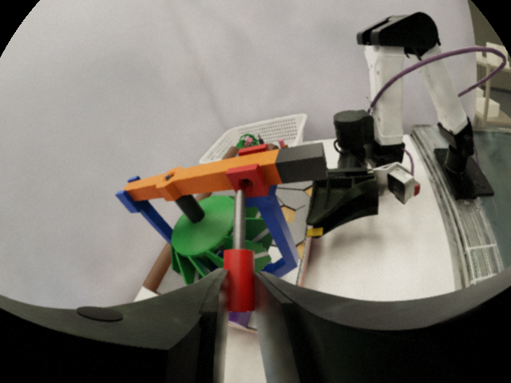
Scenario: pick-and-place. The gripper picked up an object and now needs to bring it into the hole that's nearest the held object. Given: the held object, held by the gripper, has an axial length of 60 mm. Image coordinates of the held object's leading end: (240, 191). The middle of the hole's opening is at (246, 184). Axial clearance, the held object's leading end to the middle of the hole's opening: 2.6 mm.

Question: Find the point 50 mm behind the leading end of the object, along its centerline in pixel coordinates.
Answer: (238, 289)
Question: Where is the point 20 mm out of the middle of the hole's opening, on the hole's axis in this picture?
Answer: (233, 213)
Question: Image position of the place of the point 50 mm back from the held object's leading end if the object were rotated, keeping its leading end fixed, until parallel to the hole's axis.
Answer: (201, 277)
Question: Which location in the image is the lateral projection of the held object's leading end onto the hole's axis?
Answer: (244, 188)
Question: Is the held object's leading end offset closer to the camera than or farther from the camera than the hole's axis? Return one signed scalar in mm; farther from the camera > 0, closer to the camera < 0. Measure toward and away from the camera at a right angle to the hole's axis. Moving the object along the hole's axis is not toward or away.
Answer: 3.4
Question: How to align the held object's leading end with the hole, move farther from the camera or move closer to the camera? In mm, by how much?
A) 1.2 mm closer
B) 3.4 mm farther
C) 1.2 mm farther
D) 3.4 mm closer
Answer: D
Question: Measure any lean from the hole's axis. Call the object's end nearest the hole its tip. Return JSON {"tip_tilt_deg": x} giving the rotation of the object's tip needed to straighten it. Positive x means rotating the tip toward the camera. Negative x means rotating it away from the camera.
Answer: {"tip_tilt_deg": -14.0}
